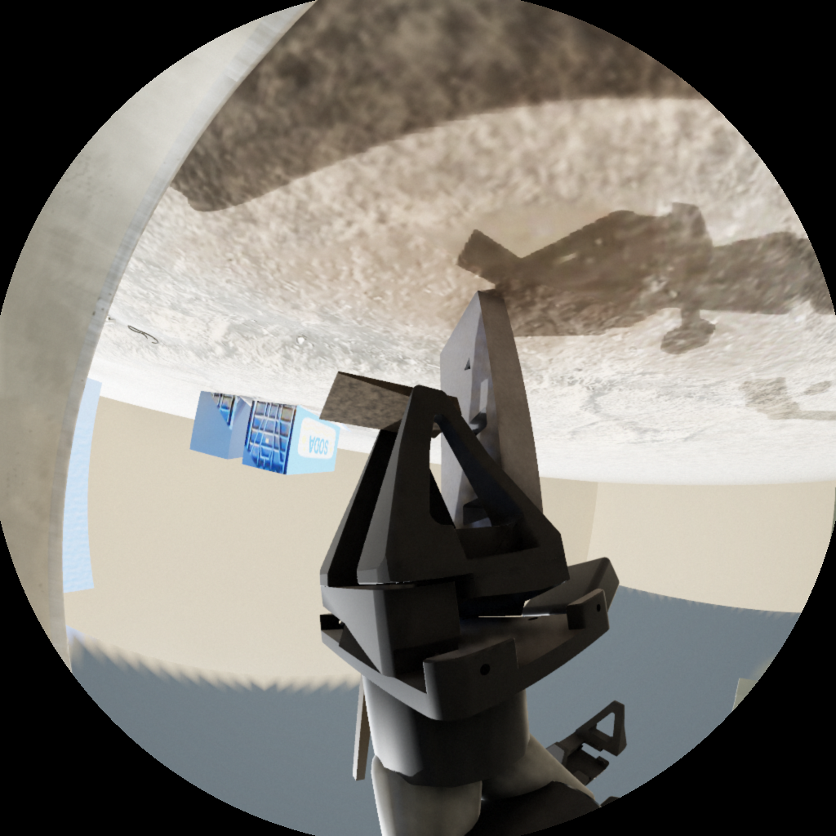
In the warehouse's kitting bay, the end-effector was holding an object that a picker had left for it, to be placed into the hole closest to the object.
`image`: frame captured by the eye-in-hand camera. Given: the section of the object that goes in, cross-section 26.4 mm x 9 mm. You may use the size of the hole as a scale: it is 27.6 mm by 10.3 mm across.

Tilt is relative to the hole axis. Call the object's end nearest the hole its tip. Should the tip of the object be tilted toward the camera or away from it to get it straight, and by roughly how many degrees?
Toward the camera, 13°
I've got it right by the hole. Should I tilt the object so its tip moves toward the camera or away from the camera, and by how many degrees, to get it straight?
Tip toward the camera, 13°
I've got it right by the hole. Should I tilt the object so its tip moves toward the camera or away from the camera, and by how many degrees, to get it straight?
Tip toward the camera, 13°
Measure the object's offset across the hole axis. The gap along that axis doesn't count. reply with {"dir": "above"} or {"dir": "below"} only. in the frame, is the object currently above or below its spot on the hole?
{"dir": "above"}
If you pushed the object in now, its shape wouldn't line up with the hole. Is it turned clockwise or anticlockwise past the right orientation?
It's turned anticlockwise past it.
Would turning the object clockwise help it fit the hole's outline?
Yes.
